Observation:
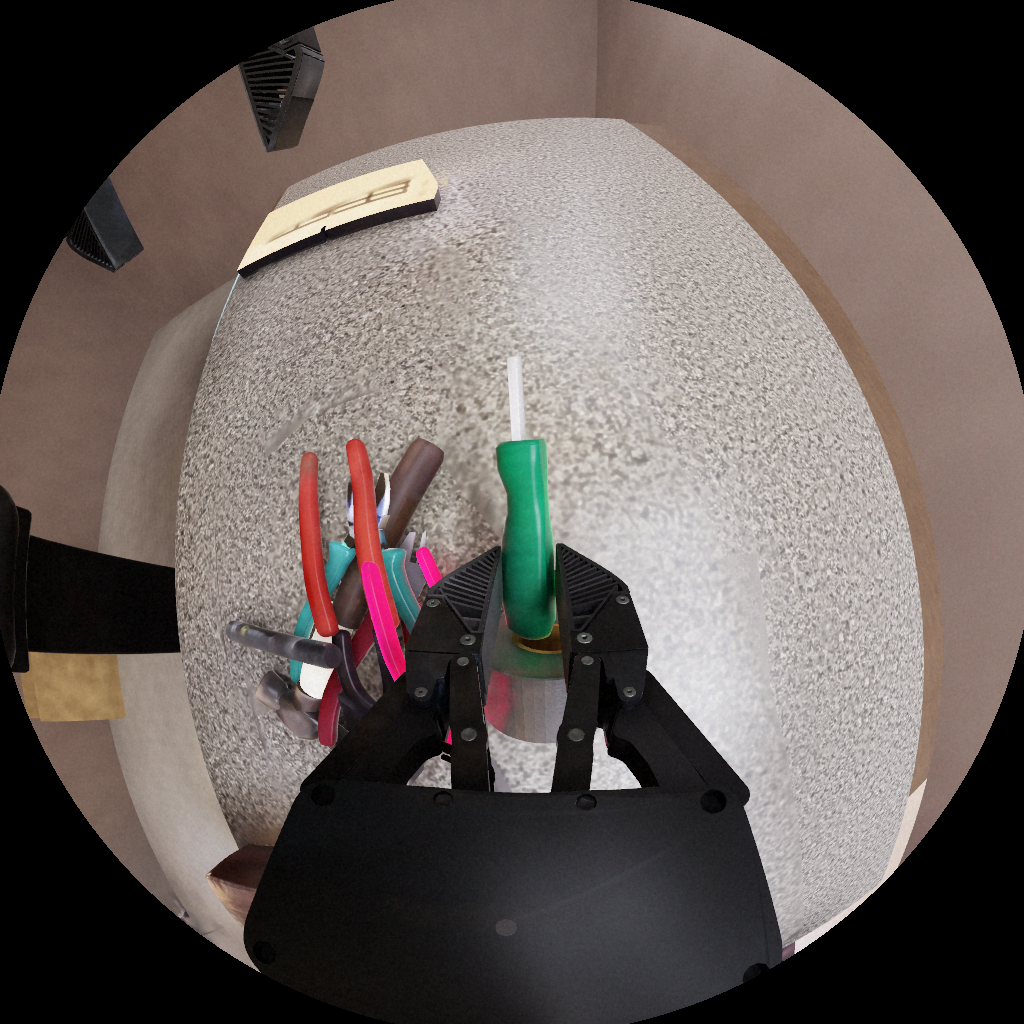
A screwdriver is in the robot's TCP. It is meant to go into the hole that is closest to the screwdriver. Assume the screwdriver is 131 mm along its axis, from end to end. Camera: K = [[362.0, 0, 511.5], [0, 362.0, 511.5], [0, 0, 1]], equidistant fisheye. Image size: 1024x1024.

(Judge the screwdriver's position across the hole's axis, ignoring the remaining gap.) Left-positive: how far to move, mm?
-6.5 mm

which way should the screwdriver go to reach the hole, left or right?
right

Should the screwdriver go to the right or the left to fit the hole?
It should go to the right.

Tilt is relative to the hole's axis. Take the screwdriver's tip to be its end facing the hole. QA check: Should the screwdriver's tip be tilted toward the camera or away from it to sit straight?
The tip should be tilted 4° toward the camera.
